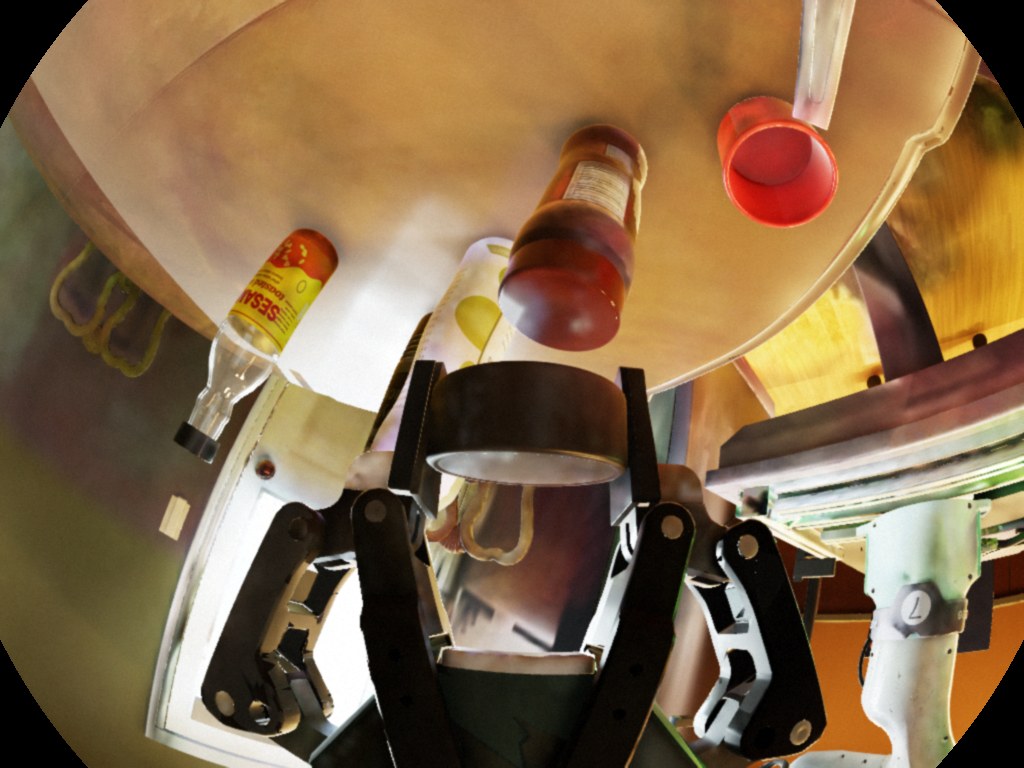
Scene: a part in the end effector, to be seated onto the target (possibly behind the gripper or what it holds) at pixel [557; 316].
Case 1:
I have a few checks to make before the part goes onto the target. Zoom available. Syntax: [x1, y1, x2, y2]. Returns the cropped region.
[380, 150, 800, 570]
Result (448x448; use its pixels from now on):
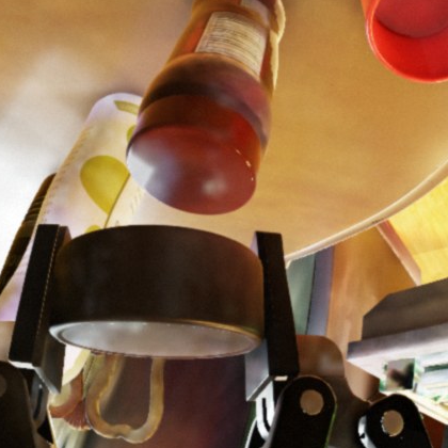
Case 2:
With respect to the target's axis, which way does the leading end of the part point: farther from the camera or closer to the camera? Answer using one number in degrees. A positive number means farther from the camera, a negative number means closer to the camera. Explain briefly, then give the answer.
If it were straight, the part would be seen about 65° from end-on
It's seen about 70° from end-on
Its tail end leans 70 - 65 = 5° farther from the camera, so its leading end points closer to the camera
Final answer: -5
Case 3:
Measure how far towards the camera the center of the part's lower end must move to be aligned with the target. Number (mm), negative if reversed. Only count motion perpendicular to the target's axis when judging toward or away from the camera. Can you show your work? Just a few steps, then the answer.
Leading end at (159, 267), target at (189, 177)
Gap along the axis ≈ 35.0 mm
Pushed straight on, it lands at (192, 161)
Its miss has a component of 15.5 px closer to the camera
Scale that way ≈ 2.16 px/mm
Offset = 15.5 / 2.16 = 7.2 mm
Final answer: -7.2
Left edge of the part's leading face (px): (56, 260)
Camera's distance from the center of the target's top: 12.7 cm
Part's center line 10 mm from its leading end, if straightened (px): (147, 304)
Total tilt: 15 degrees
